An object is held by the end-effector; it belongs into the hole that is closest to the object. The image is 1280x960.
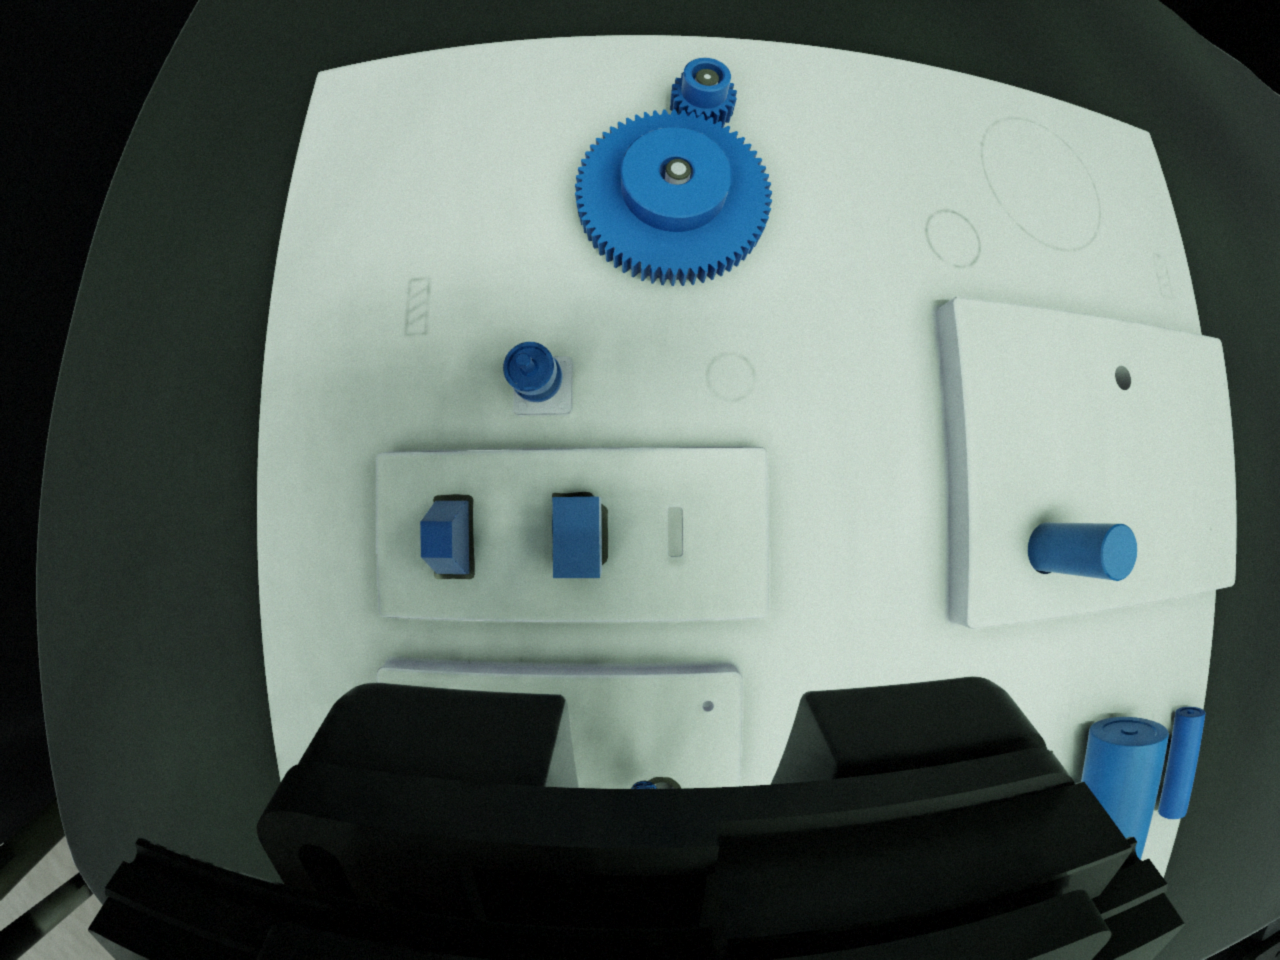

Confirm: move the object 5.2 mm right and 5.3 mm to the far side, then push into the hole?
Not yet. Swing the object's back end 12 deg to the far side, pivoting on its leading end. Then make that move, and guide it straight in.
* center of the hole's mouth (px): [661, 794]
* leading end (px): [643, 793]
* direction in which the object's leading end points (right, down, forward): [-0.01, 0.26, 0.97]
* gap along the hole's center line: 8.8 mm
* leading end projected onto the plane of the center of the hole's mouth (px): [643, 781]
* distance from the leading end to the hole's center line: 7.4 mm
